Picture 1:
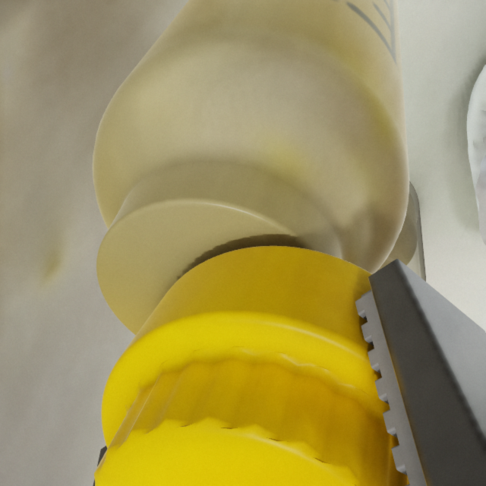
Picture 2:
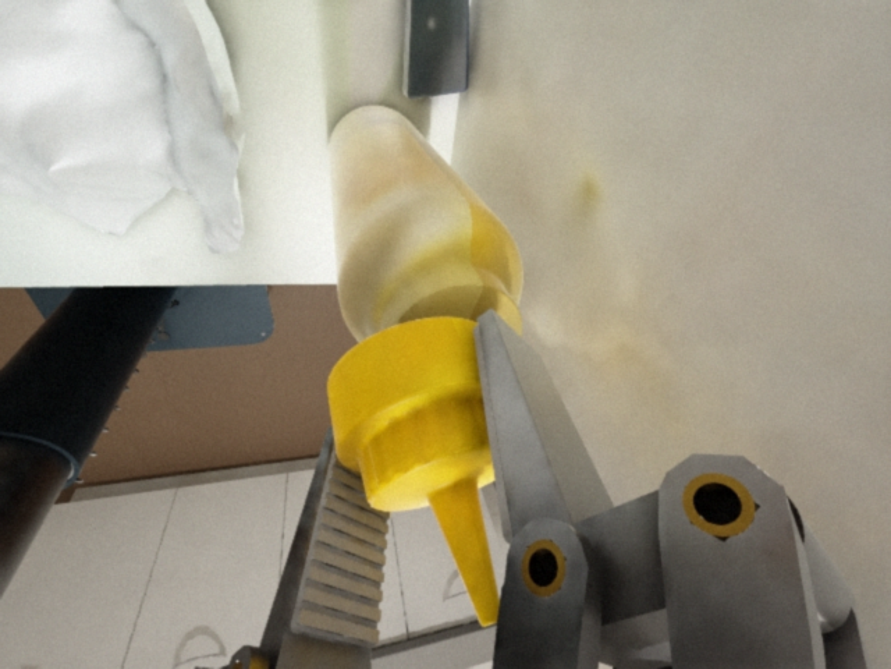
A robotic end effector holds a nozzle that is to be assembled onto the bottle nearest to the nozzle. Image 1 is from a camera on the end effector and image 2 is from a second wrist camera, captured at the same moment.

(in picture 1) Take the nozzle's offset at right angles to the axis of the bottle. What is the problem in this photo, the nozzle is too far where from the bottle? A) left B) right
B

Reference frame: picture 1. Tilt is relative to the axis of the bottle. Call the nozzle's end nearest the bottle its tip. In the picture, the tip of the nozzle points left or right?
right

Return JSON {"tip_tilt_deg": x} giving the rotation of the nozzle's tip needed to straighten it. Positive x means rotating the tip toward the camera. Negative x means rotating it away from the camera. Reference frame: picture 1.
{"tip_tilt_deg": 13.4}

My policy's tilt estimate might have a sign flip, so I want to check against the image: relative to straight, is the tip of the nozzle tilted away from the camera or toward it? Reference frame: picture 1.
The tip is tilted away from the camera.
